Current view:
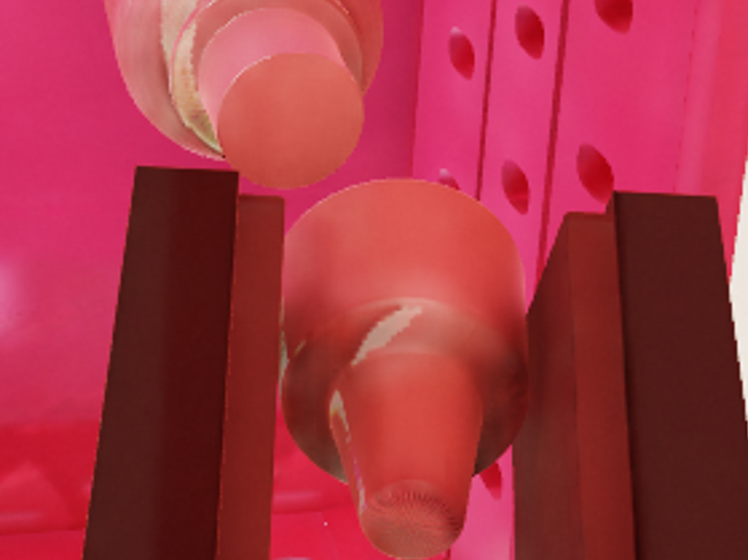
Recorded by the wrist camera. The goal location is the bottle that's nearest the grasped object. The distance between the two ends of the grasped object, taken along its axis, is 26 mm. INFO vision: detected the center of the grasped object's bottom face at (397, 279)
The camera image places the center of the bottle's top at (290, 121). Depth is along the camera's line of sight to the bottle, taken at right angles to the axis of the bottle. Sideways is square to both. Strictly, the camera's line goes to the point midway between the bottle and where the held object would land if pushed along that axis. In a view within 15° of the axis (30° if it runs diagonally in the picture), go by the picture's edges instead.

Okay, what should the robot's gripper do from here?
Tilt the grasped object's rear end 13 degrees right and 3 degrees toward the camera, pivoting on its leading end. Move the grasped object 2.2 mm left and 4.7 mm toward the camera. Then push it straight on.
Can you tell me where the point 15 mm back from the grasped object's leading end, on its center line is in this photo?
(405, 413)
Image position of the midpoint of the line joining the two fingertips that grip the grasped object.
(407, 278)
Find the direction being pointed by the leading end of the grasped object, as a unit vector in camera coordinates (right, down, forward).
[0.01, -0.45, 0.89]
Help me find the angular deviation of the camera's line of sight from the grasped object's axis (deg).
37
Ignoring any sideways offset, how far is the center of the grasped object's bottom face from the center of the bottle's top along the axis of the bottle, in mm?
22.5 mm
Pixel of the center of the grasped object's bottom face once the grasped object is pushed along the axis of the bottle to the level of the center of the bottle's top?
(335, 154)
